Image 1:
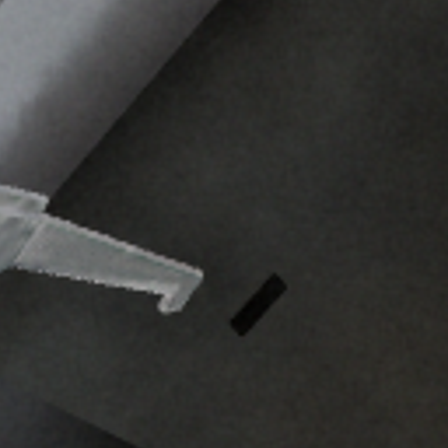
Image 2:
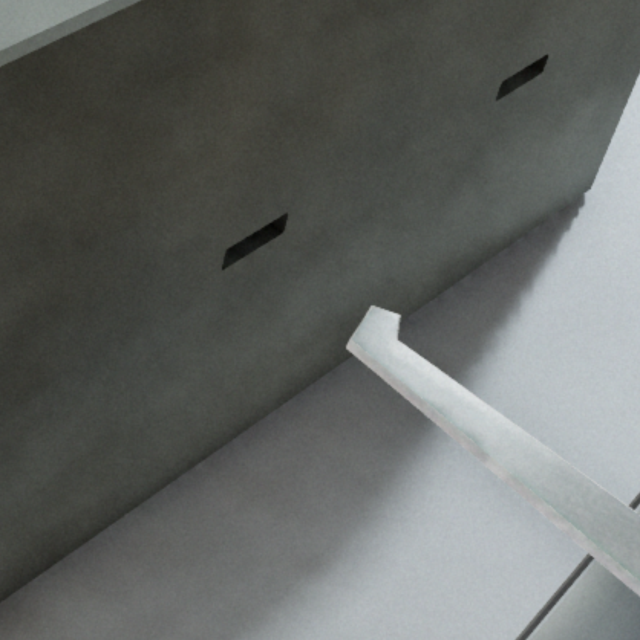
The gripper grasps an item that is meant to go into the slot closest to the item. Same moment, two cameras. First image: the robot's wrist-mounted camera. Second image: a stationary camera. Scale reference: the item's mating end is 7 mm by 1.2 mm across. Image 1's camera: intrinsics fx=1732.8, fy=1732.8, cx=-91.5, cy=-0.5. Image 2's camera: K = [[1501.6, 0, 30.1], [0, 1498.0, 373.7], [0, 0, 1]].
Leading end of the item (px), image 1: [191, 291]
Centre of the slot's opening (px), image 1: [258, 305]
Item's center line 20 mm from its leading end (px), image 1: [92, 272]
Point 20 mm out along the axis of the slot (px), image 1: [176, 289]
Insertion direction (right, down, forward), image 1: [0.59, 0.22, 0.78]
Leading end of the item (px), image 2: [354, 319]
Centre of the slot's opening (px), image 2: [255, 241]
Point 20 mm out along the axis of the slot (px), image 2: [434, 368]
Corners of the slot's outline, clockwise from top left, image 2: [225, 250], [288, 211], [284, 232], [221, 271]
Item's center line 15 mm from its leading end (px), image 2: [495, 422]
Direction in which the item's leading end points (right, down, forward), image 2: [-0.68, -0.59, 0.44]
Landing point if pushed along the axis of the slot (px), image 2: [263, 254]
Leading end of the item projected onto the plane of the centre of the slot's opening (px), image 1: [234, 299]
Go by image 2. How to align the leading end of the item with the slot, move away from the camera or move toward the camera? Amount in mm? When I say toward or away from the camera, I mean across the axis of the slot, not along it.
Toward, 3.1 mm
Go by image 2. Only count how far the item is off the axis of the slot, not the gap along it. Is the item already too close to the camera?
No
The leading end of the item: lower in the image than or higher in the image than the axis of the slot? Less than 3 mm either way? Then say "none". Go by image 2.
none
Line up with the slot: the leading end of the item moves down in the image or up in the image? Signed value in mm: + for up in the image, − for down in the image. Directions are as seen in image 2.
0.6
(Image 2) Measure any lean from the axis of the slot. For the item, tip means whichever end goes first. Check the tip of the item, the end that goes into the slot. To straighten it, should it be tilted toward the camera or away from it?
Away from it
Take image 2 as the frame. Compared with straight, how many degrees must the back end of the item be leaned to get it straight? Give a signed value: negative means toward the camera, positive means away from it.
-3°
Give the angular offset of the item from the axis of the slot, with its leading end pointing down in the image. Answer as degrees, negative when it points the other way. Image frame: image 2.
-1
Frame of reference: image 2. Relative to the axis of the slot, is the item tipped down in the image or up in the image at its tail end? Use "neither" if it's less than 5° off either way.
neither
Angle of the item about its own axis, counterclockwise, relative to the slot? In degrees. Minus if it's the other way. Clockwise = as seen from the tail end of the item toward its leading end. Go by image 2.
-1
